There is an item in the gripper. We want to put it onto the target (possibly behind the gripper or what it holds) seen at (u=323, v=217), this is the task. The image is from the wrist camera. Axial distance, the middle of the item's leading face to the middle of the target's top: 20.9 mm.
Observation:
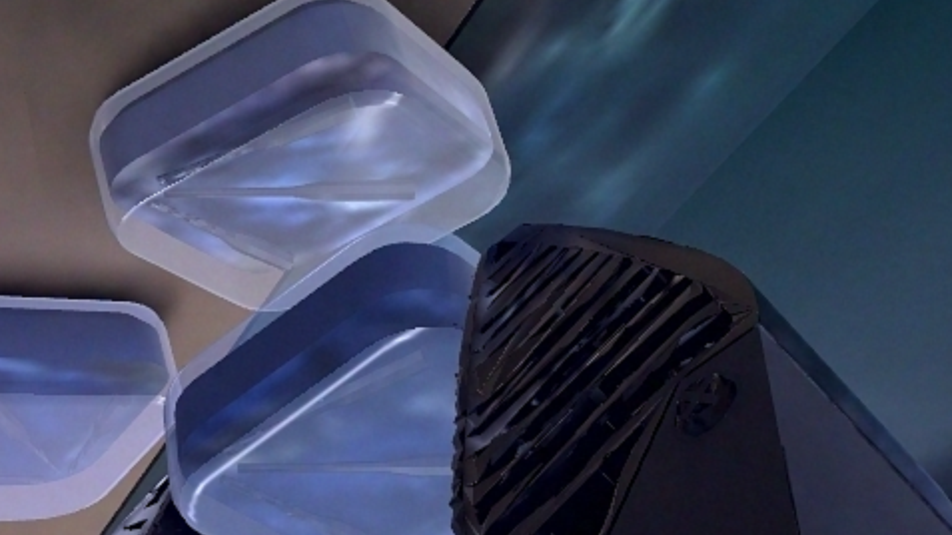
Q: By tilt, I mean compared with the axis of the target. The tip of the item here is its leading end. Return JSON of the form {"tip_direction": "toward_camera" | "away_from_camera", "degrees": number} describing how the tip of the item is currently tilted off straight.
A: {"tip_direction": "away_from_camera", "degrees": 17.8}

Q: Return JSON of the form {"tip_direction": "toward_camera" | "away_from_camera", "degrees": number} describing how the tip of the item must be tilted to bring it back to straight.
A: {"tip_direction": "toward_camera", "degrees": 17.8}

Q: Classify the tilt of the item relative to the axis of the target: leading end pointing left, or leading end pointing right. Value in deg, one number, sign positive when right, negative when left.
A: +4.5

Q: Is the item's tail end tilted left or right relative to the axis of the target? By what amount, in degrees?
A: 4.5° left

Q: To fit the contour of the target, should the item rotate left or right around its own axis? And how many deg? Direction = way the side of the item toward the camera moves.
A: 7.5° right

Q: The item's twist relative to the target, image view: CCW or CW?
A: CCW

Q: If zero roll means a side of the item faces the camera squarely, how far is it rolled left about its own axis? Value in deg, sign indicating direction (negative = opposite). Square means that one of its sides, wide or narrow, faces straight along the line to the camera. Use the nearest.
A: +33.9

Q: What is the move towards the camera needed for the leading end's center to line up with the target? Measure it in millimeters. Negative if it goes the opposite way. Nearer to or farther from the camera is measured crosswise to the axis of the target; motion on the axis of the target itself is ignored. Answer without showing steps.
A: -3.0

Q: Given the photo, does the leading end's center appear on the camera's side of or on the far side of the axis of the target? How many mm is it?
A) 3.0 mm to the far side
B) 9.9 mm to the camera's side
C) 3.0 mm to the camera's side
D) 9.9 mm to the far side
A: C
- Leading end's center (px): (388, 376)
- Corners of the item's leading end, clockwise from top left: (132, 394), (405, 189), (629, 359), (374, 529)
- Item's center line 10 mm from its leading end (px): (404, 453)
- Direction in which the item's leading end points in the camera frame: [-0.20, -0.72, 0.66]
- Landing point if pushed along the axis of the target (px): (334, 199)
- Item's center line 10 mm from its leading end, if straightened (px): (416, 466)
